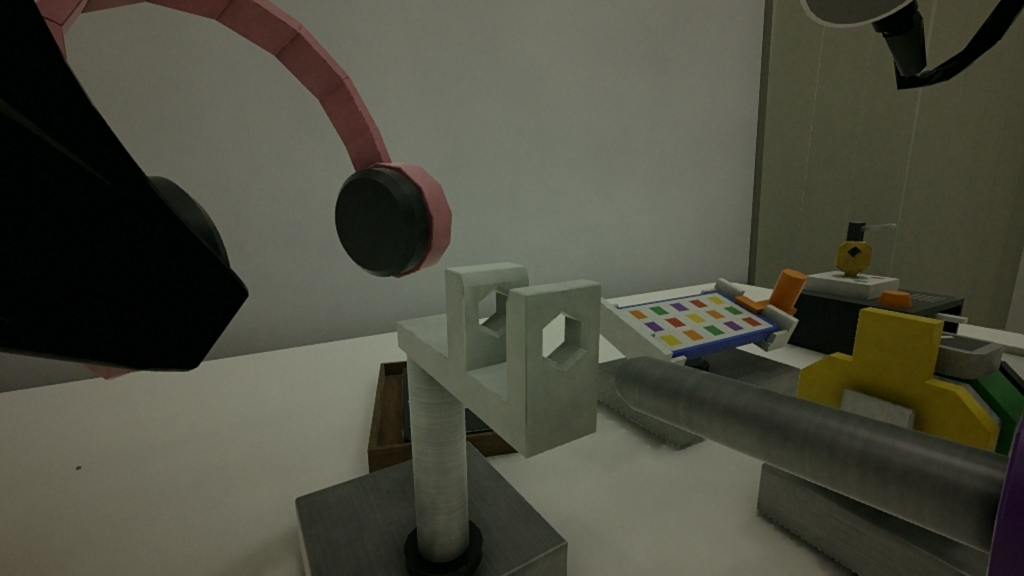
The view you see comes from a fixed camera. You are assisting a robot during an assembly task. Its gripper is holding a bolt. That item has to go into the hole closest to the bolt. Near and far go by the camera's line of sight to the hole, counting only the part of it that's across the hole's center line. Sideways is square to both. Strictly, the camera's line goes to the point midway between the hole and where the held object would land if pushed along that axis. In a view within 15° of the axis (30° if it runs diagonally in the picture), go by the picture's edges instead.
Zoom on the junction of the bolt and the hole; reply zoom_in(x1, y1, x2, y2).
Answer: zoom_in(460, 136, 900, 576)
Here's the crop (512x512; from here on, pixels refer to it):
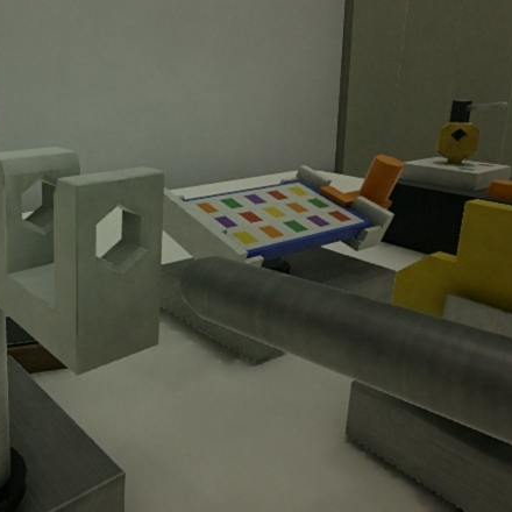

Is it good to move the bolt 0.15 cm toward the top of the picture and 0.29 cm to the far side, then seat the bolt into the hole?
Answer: Not yet. Tilt the bolt's rear end 4° toward the bottom of the picture and 3° to the near side, pivoting on its leading end. Then make that move, and slide it straight in.
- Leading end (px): (193, 280)
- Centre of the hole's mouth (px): (122, 237)
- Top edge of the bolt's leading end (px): (201, 255)
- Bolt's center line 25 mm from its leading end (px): (417, 357)
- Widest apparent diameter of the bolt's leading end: 53 px
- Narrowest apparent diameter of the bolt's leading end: 32 px
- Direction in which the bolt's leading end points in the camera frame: [-0.60, -0.12, 0.79]
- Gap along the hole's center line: 1.84 cm
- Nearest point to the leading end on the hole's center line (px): (210, 275)
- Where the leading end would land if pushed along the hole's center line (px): (106, 241)
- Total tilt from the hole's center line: 5°
